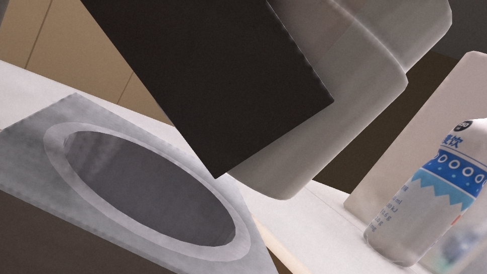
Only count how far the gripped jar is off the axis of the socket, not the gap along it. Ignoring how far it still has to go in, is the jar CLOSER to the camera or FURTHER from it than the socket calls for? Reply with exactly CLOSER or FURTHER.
FURTHER

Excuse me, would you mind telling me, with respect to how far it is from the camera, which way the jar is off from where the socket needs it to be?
Too far from the camera

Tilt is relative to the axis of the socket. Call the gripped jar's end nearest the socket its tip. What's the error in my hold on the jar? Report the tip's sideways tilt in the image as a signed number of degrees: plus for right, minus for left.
-7°

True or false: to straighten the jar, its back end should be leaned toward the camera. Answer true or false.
false

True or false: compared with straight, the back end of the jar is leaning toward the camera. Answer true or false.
true

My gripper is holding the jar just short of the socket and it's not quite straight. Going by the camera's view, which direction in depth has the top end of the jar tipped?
Toward the camera

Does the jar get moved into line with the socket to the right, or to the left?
left

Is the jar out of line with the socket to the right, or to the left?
right
